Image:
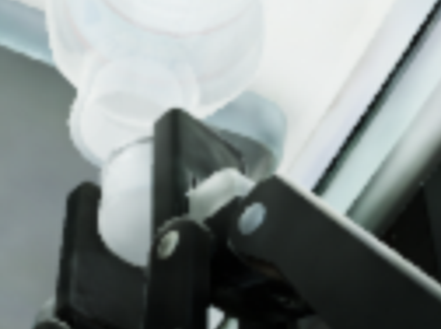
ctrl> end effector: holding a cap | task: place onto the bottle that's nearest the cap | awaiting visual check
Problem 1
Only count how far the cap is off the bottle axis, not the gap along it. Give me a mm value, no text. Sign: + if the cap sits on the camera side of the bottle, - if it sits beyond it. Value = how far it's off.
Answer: -8.6

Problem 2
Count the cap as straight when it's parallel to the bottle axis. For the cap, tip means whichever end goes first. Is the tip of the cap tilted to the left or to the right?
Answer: The tip is tilted to the left.

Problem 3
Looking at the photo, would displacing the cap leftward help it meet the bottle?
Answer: Yes

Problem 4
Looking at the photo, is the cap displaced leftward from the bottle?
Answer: No
